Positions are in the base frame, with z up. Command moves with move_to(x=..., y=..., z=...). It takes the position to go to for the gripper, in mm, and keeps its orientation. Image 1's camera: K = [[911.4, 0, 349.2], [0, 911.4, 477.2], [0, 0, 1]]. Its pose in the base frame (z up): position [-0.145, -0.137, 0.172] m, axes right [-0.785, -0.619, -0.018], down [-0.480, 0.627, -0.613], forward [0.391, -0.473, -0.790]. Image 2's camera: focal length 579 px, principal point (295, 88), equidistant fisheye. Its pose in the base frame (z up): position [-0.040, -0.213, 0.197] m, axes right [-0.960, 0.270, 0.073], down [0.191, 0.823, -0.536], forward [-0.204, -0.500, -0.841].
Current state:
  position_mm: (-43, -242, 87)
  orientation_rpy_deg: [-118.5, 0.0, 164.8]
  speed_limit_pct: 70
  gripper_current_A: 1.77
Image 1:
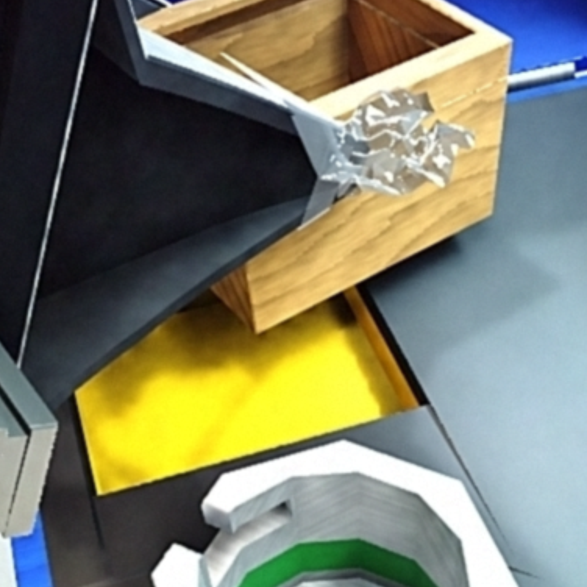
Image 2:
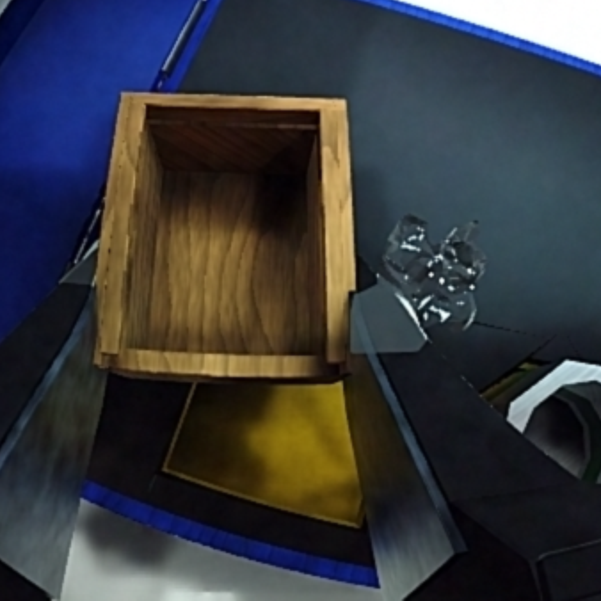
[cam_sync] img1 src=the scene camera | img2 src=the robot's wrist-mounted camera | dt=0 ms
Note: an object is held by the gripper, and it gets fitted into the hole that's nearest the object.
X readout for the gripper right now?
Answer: -43 mm

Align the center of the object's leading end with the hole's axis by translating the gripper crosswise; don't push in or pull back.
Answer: move_to(x=-50, y=-210, z=87)
